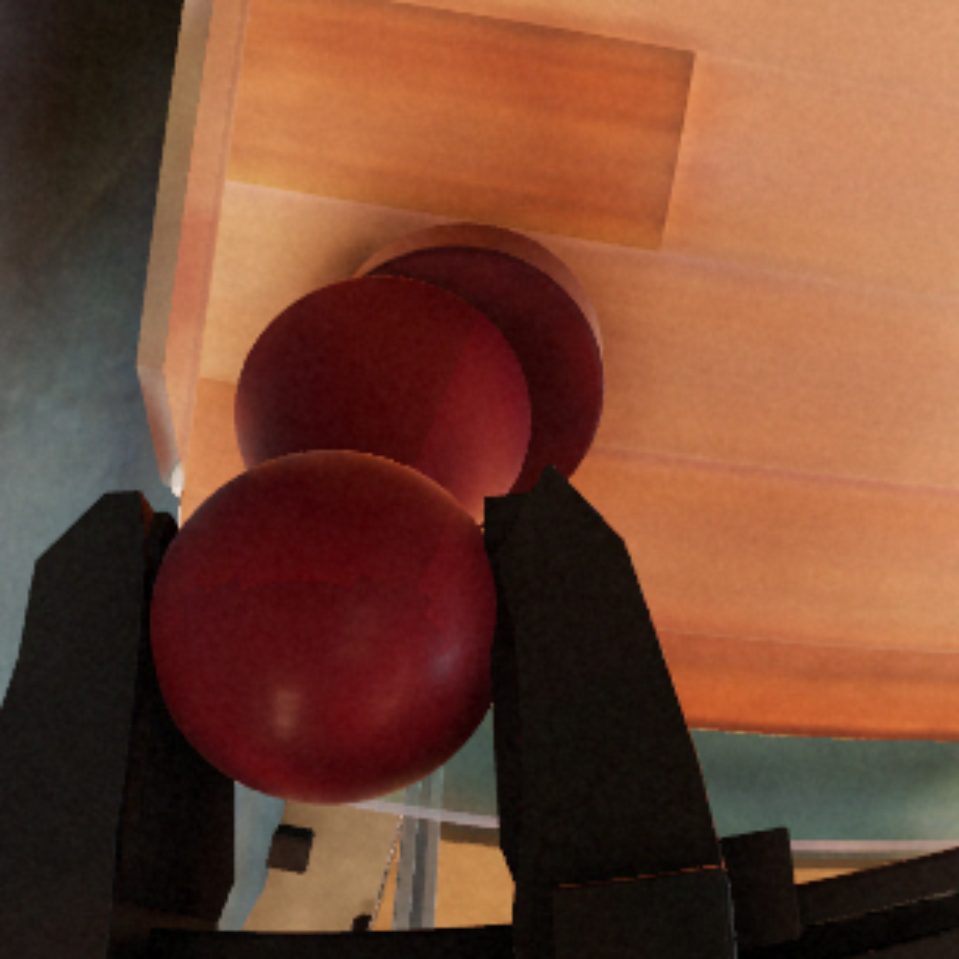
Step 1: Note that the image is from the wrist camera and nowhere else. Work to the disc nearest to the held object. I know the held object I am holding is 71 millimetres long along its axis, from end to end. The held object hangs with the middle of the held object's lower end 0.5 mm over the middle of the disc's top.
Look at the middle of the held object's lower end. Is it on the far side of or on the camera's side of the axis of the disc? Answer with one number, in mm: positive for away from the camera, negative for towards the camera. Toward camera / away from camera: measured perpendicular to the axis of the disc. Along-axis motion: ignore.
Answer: 4
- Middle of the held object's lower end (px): (382, 417)
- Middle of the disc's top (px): (453, 396)
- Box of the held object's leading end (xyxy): [237, 273, 530, 549]
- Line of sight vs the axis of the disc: 19°
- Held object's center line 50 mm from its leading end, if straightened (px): (344, 600)
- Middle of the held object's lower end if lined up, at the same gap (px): (453, 397)
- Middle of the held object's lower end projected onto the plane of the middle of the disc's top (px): (382, 416)
